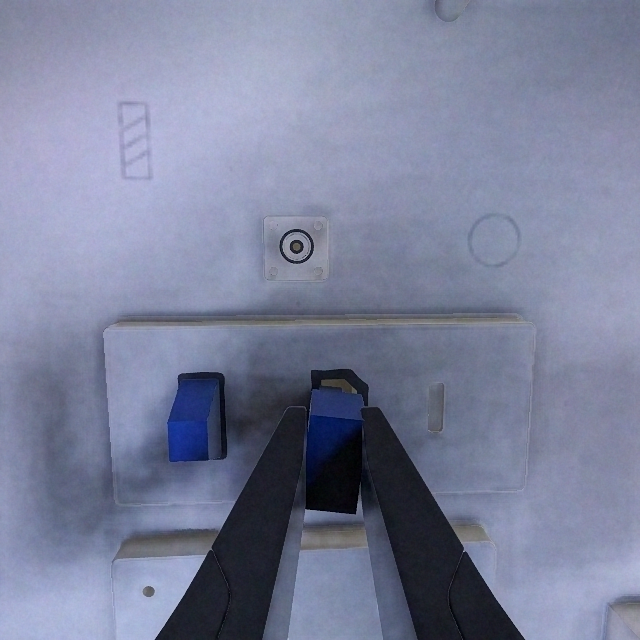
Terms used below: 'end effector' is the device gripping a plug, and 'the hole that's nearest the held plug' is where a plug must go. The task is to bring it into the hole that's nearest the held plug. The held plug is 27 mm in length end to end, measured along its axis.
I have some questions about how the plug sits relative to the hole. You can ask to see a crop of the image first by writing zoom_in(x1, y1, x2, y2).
zoom_in(250, 350, 390, 490)
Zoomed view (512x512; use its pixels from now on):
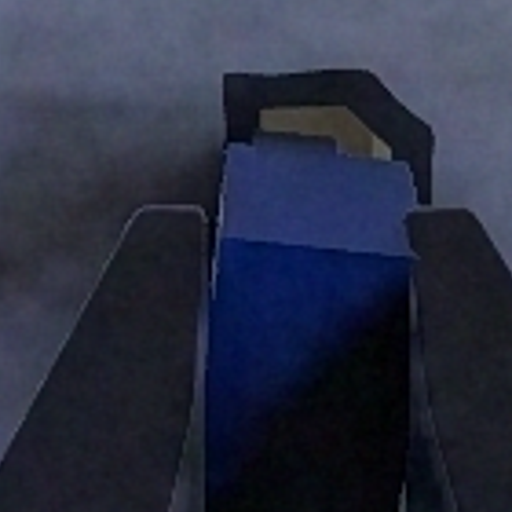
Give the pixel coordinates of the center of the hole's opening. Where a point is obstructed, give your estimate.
[323, 229]
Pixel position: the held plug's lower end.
[296, 243]
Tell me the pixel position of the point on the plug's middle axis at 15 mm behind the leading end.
[300, 332]
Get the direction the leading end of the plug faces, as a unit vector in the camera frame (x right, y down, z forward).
[0.01, -0.16, 0.99]
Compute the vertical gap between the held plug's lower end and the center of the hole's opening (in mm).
3
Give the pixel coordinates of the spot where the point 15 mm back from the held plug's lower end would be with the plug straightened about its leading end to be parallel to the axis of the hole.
[317, 325]
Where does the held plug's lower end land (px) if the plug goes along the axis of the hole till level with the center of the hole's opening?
[292, 230]
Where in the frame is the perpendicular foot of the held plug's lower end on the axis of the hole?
[327, 242]
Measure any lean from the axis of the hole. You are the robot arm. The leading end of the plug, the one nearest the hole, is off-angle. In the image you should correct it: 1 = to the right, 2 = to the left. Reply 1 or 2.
2
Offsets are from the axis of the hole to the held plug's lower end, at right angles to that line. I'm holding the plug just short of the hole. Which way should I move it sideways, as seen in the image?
Right.
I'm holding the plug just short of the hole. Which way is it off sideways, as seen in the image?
Left.
